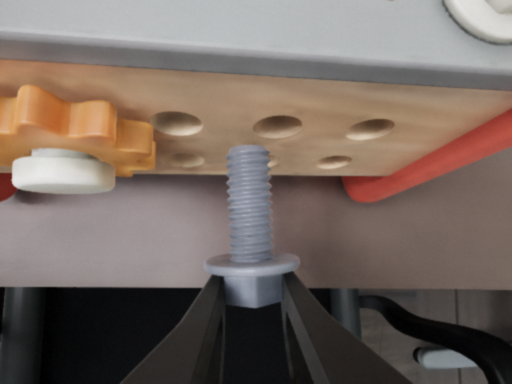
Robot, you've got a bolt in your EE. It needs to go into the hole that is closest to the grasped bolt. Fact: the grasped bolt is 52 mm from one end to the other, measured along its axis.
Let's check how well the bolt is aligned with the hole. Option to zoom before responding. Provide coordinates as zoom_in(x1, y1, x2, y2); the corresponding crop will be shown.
zoom_in(80, 90, 350, 360)
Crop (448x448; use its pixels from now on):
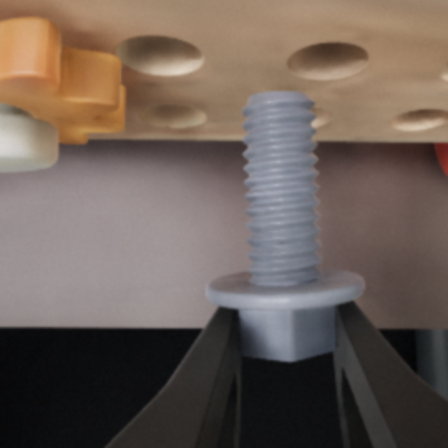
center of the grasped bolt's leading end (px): (280, 97)
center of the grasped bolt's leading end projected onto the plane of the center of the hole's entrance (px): (279, 67)
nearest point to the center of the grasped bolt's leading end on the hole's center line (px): (329, 92)
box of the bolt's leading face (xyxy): [246, 89, 314, 103]
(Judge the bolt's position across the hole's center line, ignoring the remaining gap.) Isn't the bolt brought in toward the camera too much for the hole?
No
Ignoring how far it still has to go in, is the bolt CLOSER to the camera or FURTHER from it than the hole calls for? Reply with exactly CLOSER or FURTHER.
FURTHER
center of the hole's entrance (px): (327, 62)
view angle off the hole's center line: 63.3 degrees
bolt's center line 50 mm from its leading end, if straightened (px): (289, 344)
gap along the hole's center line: 6.9 mm
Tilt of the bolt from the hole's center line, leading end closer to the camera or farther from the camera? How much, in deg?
closer, 11.9 degrees
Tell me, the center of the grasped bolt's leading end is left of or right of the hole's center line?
left
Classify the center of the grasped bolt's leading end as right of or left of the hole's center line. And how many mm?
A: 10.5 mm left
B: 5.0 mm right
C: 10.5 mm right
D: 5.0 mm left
A
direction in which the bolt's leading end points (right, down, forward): [-0.04, -1.00, 0.05]
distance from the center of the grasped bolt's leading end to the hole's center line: 10.5 mm
